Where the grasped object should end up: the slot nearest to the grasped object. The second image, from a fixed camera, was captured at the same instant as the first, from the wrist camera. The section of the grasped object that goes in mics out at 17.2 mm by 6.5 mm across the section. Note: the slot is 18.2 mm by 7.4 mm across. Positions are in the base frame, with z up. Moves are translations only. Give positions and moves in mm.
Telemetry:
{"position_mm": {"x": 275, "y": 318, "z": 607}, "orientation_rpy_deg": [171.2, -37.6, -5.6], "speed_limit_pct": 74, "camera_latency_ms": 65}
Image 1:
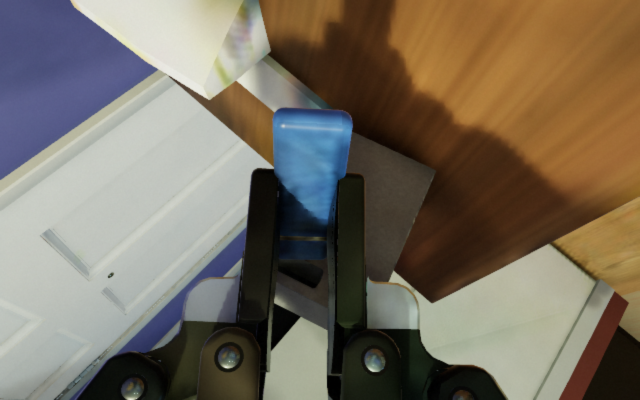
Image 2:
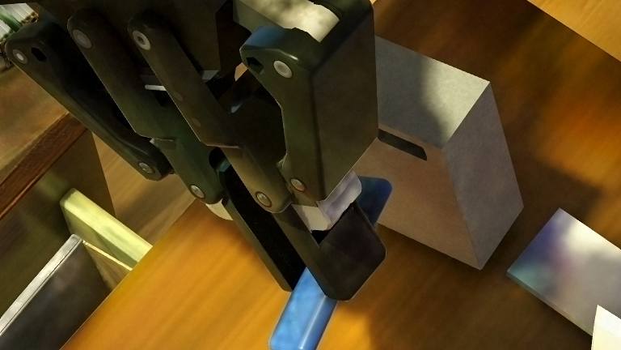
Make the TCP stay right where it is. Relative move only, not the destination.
{"x": 0, "y": 0, "z": 0}
